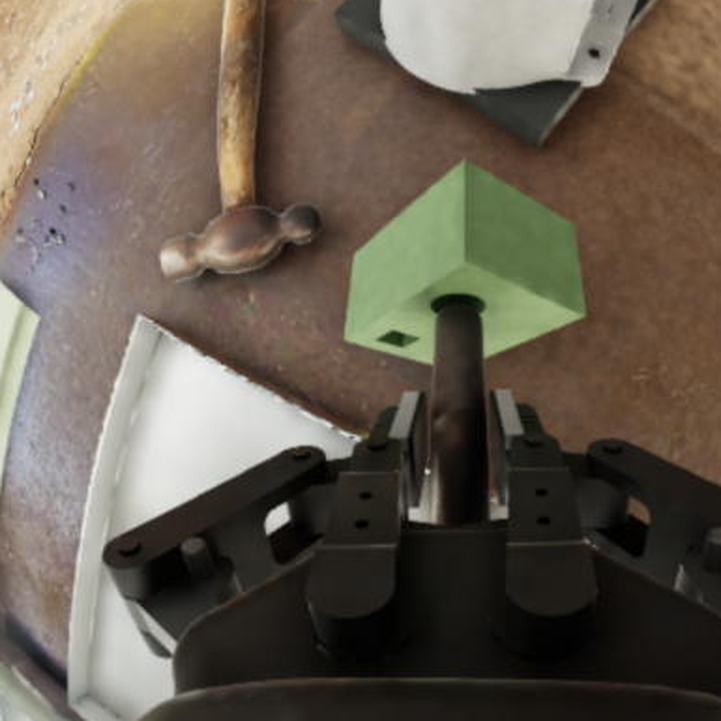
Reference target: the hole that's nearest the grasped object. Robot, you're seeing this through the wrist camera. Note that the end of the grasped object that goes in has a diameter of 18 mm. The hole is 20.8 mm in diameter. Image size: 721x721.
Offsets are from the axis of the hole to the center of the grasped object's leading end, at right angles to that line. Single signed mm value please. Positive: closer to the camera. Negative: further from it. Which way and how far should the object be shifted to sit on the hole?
3.4

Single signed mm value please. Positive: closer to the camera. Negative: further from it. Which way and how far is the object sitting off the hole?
-3.4

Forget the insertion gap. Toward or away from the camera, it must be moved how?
Toward the camera

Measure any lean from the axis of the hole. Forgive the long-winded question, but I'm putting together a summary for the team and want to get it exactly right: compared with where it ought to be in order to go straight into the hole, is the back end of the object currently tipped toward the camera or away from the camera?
Toward
